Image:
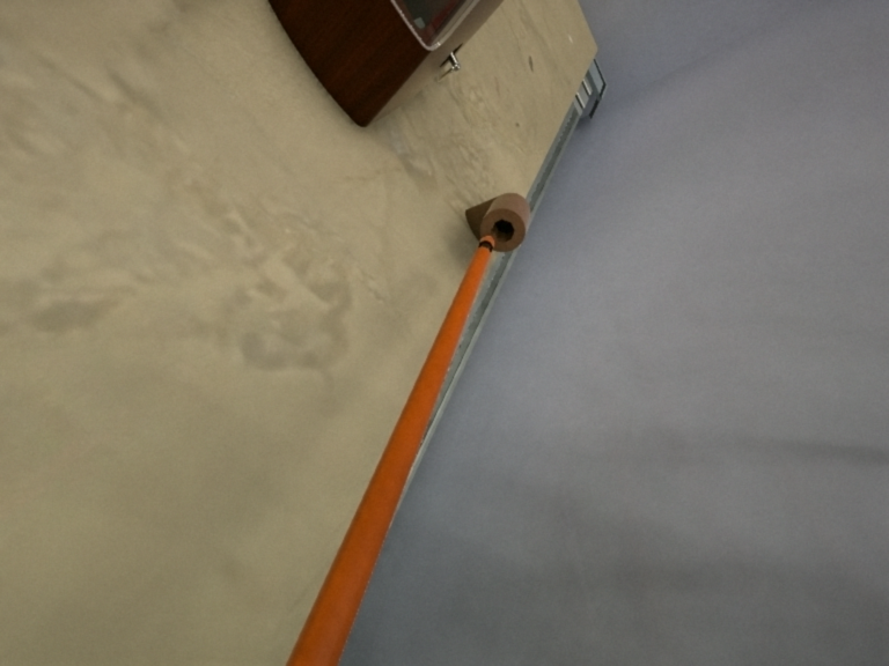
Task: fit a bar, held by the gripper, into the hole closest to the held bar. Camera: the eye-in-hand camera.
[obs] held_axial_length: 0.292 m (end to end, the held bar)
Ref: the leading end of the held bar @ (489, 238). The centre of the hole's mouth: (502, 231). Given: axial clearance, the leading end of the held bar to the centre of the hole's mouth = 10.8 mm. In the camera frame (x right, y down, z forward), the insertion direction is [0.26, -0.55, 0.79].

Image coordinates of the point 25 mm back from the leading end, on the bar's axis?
(482, 254)
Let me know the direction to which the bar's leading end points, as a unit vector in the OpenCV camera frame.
[0.25, -0.57, 0.78]
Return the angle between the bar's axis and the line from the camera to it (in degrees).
23.3°
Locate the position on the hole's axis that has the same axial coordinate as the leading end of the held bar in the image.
(500, 237)
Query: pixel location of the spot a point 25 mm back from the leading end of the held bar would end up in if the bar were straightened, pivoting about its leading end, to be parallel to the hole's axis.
(482, 253)
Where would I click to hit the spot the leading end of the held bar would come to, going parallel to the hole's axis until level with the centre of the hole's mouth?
(492, 232)
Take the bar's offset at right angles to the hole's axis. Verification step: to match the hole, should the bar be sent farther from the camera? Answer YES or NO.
NO
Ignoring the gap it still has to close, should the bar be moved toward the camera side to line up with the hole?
Yes
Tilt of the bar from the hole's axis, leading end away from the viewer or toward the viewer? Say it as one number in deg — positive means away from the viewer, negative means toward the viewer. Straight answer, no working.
-0.9
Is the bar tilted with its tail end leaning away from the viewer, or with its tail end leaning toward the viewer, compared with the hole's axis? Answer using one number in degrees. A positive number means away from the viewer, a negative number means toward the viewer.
0.9
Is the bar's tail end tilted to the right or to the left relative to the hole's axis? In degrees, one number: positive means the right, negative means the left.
1.2
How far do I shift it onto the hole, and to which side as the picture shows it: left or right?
6 mm to the right
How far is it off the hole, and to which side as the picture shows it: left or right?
6 mm to the left
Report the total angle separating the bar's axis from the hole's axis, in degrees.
1.5°
